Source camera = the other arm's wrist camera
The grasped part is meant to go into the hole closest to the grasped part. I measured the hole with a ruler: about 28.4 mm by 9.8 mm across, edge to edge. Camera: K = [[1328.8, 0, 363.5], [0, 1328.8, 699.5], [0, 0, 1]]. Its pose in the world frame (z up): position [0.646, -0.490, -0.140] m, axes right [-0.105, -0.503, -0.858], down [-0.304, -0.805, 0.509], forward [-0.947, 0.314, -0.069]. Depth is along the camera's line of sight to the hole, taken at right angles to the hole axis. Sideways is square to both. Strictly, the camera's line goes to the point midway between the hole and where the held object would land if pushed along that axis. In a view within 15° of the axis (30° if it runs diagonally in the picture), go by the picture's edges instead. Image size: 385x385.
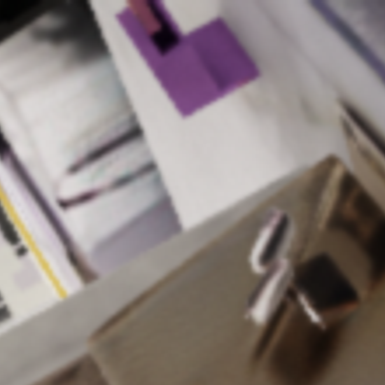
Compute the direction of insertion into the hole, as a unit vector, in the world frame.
[-0.98, 0.00, -0.21]
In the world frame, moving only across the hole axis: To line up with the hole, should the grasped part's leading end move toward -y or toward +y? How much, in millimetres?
-y, 0.7 mm
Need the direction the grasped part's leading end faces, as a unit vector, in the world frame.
[-0.98, -0.01, -0.22]
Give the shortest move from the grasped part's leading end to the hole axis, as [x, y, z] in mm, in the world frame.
[0.3, -0.7, -1.6]
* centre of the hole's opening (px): (156, 26)
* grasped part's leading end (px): (149, 22)
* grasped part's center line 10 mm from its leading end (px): (140, 8)
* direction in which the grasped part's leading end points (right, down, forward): [0.29, 0.19, 0.94]
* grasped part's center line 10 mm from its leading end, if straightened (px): (140, 8)
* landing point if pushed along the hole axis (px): (153, 27)
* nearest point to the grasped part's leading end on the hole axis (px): (153, 20)
